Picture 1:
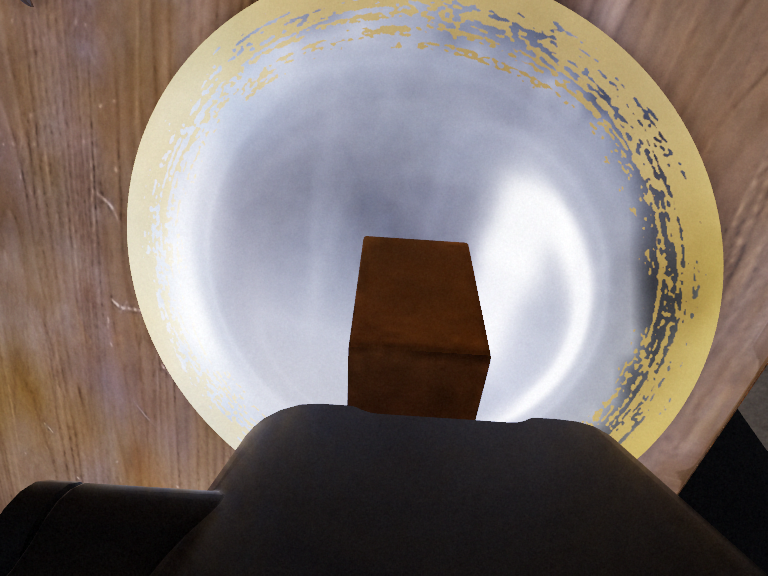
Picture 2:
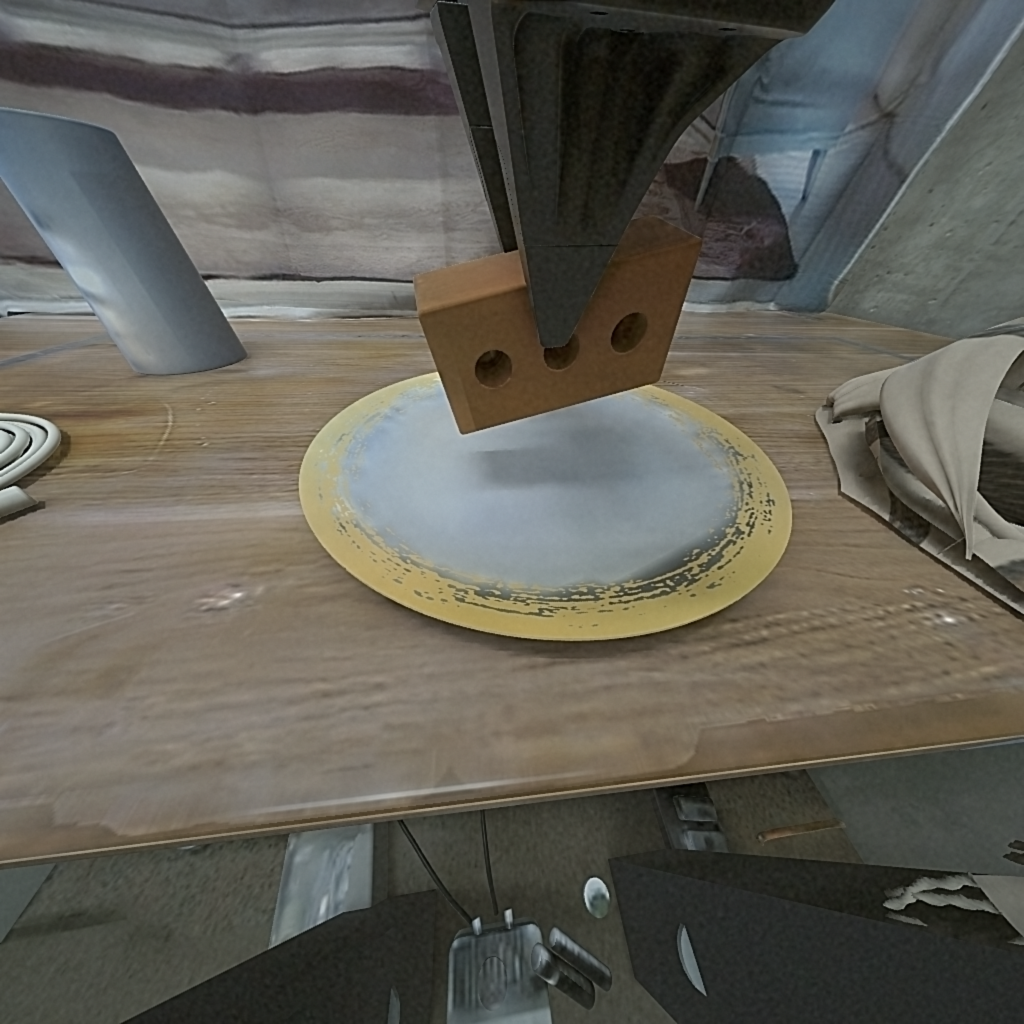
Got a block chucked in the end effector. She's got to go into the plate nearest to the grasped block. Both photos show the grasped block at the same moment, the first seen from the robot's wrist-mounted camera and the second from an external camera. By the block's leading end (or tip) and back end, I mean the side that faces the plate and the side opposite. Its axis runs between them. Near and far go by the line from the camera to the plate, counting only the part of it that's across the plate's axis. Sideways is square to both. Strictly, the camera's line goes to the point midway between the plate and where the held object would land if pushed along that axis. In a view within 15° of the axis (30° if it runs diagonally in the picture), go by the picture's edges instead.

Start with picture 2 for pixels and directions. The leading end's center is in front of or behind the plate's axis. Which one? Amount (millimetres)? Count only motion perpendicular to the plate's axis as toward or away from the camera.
In front, 13 mm

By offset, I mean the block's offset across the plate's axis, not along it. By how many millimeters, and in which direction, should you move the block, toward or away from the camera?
13 mm away from the camera

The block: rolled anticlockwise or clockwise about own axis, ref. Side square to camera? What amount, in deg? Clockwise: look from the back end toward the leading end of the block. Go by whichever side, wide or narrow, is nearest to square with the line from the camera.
Anticlockwise, 17.1 degrees

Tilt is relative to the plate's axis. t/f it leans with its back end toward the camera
true

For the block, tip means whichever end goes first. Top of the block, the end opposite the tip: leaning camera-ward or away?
Camera-ward

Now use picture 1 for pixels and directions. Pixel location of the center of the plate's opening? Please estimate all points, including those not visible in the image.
(386, 308)

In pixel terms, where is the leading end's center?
(403, 349)

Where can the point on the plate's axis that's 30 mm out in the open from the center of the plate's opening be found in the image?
(369, 341)

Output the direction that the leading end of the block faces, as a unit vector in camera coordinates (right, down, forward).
[0.04, -0.59, 0.81]

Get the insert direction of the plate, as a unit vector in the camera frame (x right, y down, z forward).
[0.23, -0.38, 0.90]

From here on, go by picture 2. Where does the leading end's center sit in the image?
(550, 389)

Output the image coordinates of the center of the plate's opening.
(539, 430)

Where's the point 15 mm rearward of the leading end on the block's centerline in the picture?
(549, 361)

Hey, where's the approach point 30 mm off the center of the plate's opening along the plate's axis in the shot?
(544, 379)

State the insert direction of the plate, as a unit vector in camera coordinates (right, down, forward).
[-0.03, 0.74, 0.68]

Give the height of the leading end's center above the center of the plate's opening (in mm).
30 mm

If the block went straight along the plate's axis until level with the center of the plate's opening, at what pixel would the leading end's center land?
(544, 441)

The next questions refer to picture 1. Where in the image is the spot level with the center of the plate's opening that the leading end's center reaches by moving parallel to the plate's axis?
(416, 316)

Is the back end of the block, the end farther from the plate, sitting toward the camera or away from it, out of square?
Away from it

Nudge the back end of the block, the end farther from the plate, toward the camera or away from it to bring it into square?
Toward the camera
